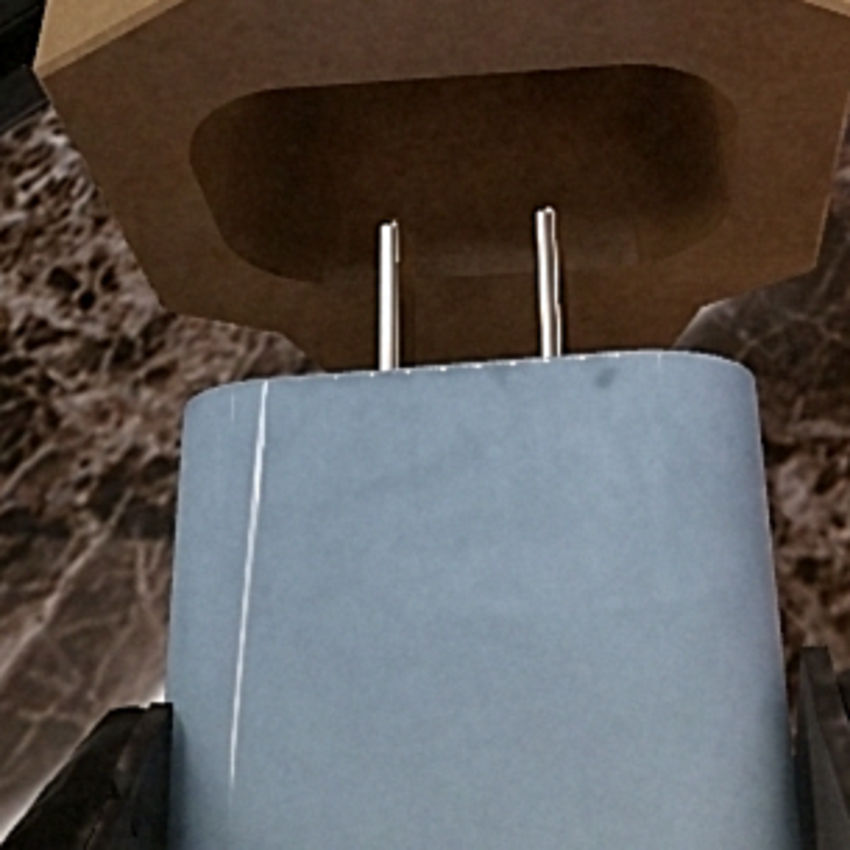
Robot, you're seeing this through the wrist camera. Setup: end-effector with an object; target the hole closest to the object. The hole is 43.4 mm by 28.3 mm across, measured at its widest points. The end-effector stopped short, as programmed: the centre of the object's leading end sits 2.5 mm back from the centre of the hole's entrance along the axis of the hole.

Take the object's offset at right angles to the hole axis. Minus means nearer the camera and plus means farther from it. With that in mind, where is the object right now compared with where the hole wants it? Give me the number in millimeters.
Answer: +2 mm

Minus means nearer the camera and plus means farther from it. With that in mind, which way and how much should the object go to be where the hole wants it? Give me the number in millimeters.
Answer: -2 mm

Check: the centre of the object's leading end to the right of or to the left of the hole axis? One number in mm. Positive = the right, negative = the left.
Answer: 0

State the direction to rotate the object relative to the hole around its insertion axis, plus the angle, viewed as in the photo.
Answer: clockwise, 7°

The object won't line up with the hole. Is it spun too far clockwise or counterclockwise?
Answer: It's spun 7° too far counterclockwise.

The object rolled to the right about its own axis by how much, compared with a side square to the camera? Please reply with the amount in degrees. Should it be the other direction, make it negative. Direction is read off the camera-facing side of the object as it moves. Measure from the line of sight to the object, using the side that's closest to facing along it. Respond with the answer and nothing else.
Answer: -11

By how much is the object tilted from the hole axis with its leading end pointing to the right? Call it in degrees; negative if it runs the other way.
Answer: 0

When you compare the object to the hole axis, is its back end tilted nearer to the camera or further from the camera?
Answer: further

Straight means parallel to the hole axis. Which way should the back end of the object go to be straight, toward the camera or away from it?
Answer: Toward the camera, by 11°.
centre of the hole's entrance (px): [469, 185]
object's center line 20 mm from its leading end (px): [478, 465]
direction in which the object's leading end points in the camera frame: [-0.03, -0.91, 0.41]
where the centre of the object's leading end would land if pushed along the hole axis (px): [473, 196]
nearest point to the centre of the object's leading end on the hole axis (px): [469, 210]
